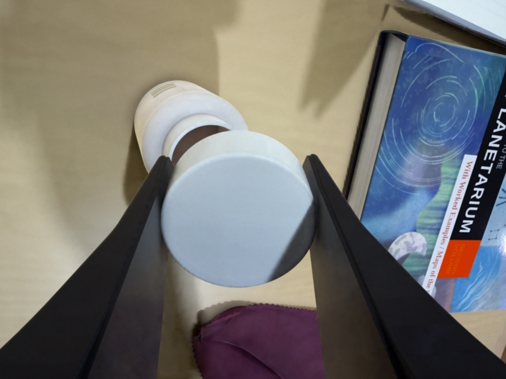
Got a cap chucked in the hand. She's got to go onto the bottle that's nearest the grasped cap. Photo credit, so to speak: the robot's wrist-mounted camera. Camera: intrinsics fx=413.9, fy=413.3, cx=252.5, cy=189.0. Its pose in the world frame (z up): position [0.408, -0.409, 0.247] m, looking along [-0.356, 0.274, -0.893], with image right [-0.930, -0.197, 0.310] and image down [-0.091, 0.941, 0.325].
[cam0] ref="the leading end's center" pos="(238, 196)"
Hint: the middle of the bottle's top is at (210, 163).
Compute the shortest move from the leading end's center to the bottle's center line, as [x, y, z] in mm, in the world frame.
[0.5, 0.0, 0.0]
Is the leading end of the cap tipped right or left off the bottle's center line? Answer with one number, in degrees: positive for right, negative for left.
16
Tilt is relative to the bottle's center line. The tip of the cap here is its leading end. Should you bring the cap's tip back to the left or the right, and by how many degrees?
The left, 16°
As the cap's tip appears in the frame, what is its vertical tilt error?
Tip tilted up
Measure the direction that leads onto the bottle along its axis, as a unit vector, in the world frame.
[0.00, 0.00, -1.00]
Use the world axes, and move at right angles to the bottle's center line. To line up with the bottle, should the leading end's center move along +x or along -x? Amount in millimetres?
0.5 mm +x
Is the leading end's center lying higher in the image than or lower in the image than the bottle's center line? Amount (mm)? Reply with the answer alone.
0.1 mm lower
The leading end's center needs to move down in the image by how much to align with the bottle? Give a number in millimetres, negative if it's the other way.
-0.1
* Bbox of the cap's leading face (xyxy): [168, 130, 308, 254]
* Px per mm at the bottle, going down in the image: 2.4
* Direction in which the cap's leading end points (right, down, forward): [-0.04, -0.44, 0.90]
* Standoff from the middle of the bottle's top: 39.7 mm
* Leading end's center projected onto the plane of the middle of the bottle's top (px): (211, 163)
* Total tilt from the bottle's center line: 17°
